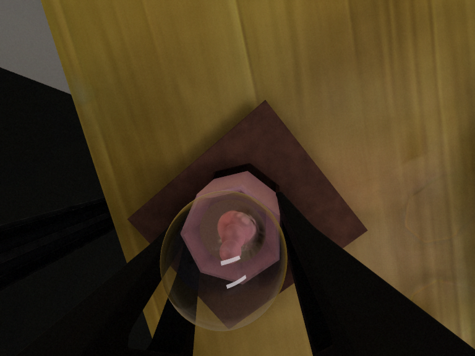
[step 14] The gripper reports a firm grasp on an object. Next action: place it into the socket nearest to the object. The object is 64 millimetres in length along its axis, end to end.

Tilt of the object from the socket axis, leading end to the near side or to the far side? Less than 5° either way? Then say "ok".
ok
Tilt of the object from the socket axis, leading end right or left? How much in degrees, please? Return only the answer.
5° right
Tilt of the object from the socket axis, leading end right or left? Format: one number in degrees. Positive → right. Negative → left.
5
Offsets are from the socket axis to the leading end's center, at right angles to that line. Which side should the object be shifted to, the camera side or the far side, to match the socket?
The camera side, 2 mm.
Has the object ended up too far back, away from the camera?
Yes
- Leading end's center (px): (239, 209)
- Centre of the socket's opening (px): (240, 204)
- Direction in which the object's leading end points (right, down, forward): [0.12, -0.11, 0.99]
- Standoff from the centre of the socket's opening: 2 mm
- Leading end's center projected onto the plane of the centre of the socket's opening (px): (239, 208)
